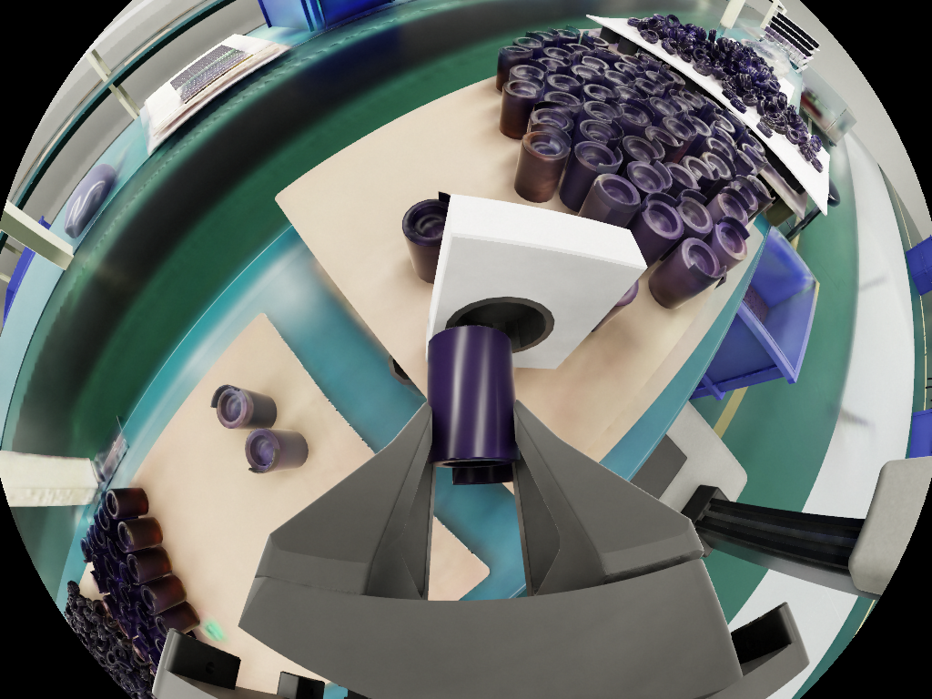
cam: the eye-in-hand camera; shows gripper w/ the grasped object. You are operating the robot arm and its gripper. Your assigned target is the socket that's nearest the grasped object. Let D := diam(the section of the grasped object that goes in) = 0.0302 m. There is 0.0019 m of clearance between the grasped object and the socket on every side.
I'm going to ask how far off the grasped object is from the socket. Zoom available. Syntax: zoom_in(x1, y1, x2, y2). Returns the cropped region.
zoom_in(330, 190, 590, 450)
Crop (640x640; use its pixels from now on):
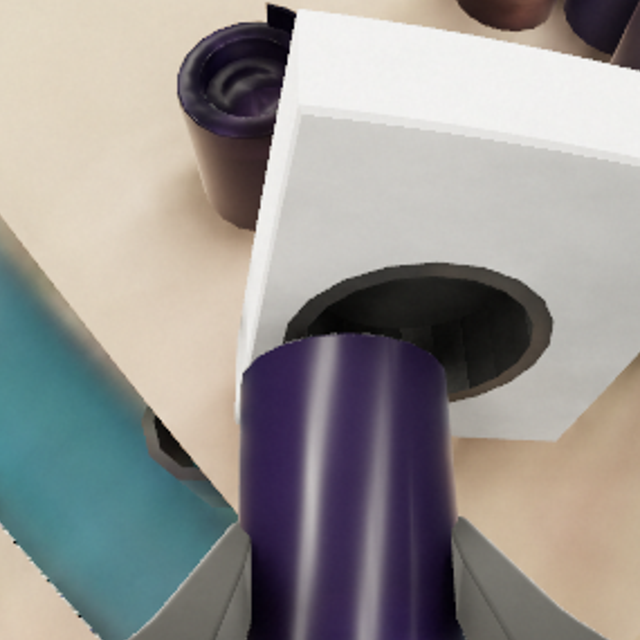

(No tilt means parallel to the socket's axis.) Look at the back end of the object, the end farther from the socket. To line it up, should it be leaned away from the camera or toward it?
Toward it

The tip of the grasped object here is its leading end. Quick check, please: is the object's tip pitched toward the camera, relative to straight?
Yes

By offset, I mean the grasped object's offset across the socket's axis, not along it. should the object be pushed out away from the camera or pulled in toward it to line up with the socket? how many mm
pulled in toward the camera, 2.3 mm

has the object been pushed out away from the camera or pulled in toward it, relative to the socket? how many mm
pushed out away from the camera, 2.3 mm

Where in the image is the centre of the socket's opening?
(418, 345)

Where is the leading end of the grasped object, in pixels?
(343, 380)

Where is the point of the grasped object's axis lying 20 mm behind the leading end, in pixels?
(347, 509)

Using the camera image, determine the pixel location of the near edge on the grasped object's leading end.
(334, 330)

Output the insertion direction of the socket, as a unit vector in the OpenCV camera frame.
[-0.03, -0.88, 0.47]

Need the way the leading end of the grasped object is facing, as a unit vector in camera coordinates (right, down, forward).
[-0.03, -0.91, 0.42]

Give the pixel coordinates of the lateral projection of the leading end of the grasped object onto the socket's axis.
(421, 367)

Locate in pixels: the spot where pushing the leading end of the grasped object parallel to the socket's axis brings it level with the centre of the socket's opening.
(342, 358)
